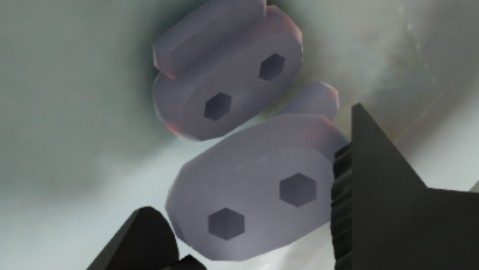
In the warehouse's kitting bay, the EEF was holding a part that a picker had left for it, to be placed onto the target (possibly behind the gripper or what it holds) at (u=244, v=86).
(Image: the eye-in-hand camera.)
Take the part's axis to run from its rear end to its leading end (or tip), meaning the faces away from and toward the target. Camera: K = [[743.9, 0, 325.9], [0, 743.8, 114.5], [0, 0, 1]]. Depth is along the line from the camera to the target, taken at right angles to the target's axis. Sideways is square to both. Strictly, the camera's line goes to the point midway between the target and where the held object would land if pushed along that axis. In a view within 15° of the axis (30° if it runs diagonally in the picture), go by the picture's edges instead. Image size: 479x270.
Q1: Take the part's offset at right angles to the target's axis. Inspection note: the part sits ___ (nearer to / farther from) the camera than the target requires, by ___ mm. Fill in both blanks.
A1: Nearer to, 3.3 mm

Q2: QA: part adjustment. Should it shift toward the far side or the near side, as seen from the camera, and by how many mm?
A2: Far side, 3.3 mm

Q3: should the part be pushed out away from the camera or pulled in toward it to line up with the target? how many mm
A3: pushed out away from the camera, 3.3 mm

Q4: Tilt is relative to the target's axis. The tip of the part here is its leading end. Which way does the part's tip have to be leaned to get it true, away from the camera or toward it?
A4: Toward

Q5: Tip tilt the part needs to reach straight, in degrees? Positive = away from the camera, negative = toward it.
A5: -29°

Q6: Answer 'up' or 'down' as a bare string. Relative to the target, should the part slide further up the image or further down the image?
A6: up

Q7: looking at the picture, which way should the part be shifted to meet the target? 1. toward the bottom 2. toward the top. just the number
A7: 2

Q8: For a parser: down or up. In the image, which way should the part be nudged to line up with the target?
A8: up

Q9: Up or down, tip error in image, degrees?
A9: Up 22°
